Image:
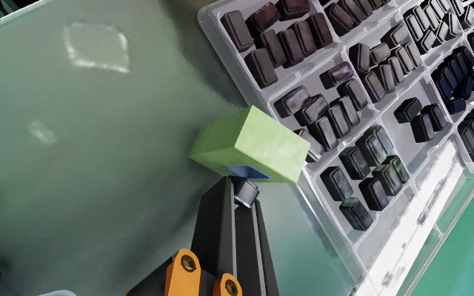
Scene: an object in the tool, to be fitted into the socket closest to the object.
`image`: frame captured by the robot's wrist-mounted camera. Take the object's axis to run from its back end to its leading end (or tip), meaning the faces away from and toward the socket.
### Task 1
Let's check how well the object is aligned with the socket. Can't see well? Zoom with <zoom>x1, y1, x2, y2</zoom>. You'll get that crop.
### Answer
<zoom>190, 110, 290, 210</zoom>
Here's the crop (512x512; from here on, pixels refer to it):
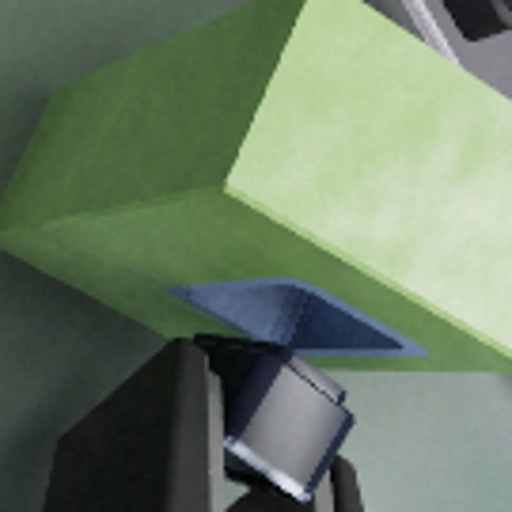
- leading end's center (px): (269, 361)
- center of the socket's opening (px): (289, 319)
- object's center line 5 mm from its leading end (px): (247, 397)
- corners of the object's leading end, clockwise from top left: (191, 330), (285, 342), (354, 395), (254, 377)
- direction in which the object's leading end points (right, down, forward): [0.51, -0.81, 0.28]
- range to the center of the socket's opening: 17.5 cm
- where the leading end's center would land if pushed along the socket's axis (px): (282, 329)
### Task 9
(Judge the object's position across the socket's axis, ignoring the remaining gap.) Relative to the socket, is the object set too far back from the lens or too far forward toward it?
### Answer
Too far back from the lens, 6.2 mm.
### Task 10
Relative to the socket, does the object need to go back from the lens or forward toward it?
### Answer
Forward toward the lens, 6.2 mm.
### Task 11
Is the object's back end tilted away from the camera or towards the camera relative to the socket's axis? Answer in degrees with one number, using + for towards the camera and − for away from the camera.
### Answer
0
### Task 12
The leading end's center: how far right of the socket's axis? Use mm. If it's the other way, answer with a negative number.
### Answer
-0.3
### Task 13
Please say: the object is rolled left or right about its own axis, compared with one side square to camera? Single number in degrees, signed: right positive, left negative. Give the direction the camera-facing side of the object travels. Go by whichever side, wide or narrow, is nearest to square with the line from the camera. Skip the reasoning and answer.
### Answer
26
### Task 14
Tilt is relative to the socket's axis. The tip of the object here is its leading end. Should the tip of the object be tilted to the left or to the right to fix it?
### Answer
The tip should be tilted to the left.
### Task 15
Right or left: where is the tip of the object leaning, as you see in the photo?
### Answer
right
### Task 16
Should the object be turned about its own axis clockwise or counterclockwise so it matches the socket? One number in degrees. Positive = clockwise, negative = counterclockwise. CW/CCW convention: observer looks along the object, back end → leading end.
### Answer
-2
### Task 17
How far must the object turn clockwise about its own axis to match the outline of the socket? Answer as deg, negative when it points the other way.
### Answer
-2
